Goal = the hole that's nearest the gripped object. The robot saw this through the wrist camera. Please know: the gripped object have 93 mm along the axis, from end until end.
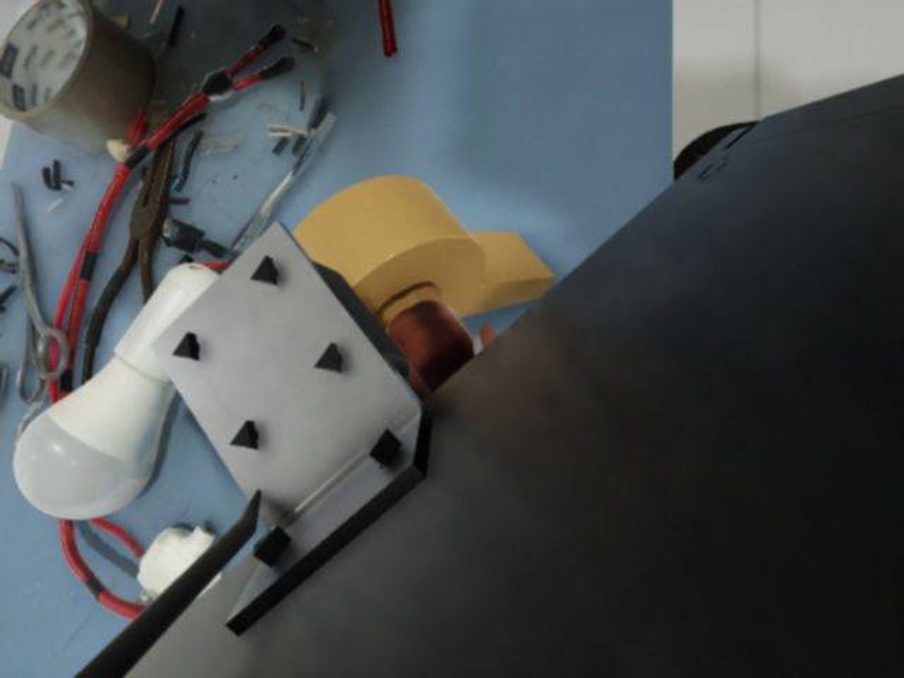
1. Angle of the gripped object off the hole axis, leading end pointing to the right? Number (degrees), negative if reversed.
1

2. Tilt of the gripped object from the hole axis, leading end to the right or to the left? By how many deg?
Right, 1°

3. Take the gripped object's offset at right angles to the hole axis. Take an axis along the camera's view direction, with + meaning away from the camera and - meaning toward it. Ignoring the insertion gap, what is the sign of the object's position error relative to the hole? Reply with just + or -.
-

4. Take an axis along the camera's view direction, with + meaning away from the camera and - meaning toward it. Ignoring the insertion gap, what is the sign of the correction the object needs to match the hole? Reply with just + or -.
+

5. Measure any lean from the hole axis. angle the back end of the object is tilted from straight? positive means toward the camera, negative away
+4°

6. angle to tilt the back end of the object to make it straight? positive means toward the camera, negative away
-4°
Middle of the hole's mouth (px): (405, 313)
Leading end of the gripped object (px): (411, 322)
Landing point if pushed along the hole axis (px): (400, 307)
